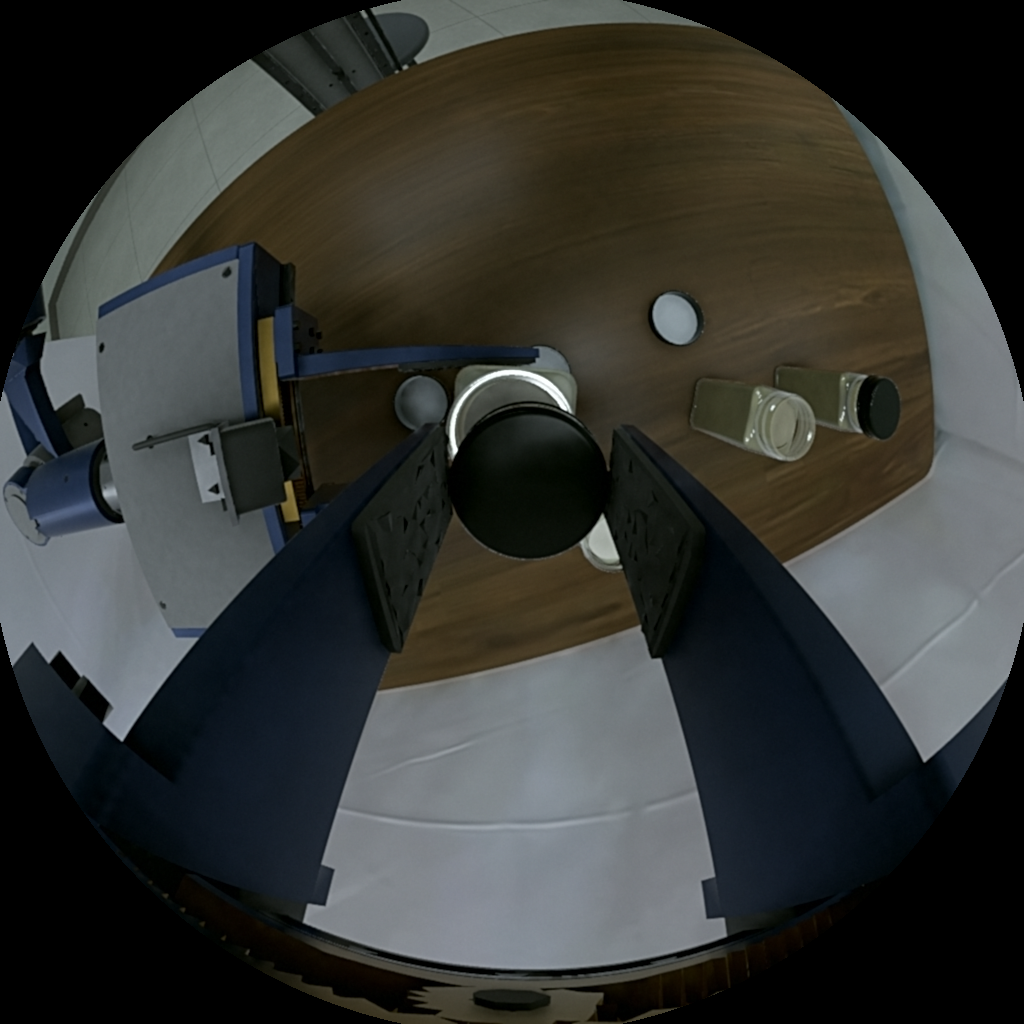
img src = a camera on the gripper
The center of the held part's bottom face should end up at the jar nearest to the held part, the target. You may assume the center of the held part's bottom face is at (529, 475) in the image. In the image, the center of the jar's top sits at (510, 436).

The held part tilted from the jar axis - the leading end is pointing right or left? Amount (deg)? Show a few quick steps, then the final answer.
Leading end at (529, 475)
10 mm back along its center line: (528, 485)
If it were straight, that would be at (529, 486)
The difference has a component of 0.3 px left
At about 4.0 px/mm, that's 0.3 / 4.0 = 0.1 mm
Its back end leans asin(0.1 / 10) = 1° that way, so its leading end points right
Answer: right, 1°
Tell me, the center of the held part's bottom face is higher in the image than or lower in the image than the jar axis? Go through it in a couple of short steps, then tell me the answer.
Leading end at (529, 475), jar at (510, 436)
Gap along the axis ≈ 2.9 mm
Pushed straight on, it lands at (529, 473)
Its miss has a component of 36.0 px down in the image
Scale that way ≈ 3.47 px/mm
Offset = 36.0 / 3.47 = 10.4 mm
Answer: lower
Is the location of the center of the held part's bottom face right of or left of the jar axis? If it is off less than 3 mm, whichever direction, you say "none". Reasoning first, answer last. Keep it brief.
Leading end at (529, 475), jar at (510, 436)
Gap along the axis ≈ 2.9 mm
Pushed straight on, it lands at (529, 473)
Its miss has a component of 19.7 px right
Scale that way ≈ 3.57 px/mm
Offset = 19.7 / 3.57 = 5.5 mm
Answer: right
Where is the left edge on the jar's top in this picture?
(446, 437)
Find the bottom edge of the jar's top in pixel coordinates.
(510, 498)
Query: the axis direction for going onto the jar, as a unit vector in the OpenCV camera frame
[0.05, -0.36, 0.93]
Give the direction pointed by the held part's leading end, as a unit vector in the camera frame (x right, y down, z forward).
[0.06, -0.35, 0.94]
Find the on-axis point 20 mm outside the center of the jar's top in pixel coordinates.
(504, 451)
